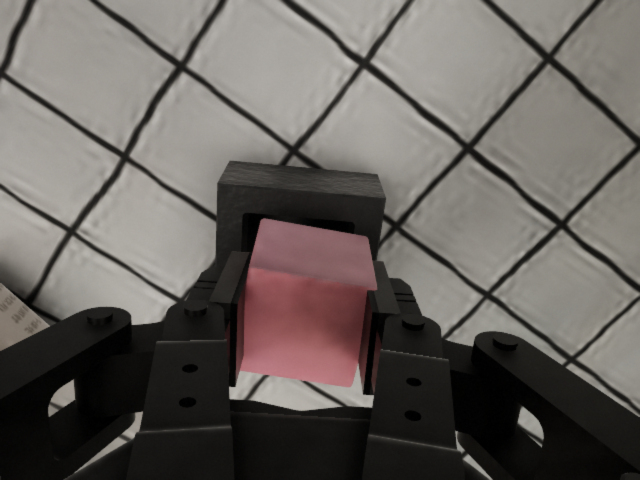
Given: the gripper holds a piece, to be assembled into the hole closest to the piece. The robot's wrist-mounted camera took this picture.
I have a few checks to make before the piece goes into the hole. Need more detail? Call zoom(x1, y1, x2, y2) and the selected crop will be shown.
zoom(150, 130, 430, 410)
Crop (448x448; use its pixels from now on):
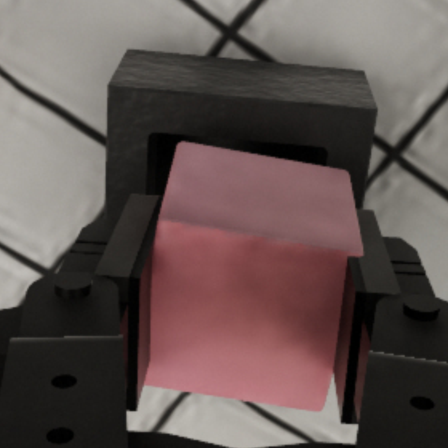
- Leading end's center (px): (249, 227)
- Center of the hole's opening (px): (231, 218)
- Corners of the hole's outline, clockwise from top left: (148, 131), (328, 147), (308, 298), (141, 285)
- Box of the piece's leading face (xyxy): [154, 138, 350, 309]
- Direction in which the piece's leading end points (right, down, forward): [0.00, -0.42, 0.91]
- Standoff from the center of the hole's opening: 9.5 mm
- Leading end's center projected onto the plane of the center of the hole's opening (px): (250, 206)
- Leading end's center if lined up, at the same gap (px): (230, 239)
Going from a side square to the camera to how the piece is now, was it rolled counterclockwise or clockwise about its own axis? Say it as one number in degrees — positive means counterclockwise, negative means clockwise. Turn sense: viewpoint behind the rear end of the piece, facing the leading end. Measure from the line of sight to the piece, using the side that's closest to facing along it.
-7.7
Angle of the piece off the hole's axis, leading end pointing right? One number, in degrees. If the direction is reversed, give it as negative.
0.3
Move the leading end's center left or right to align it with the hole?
Left
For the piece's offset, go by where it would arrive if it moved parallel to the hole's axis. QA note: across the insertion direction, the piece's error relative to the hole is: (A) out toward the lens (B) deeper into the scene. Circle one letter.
A
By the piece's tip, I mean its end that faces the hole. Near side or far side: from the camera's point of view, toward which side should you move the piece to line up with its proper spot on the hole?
Far side
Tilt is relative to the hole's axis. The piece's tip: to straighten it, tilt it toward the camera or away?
Away, by 1.7°.
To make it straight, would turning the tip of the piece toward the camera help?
No
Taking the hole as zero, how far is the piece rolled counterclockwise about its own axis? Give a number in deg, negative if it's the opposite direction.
-5.4
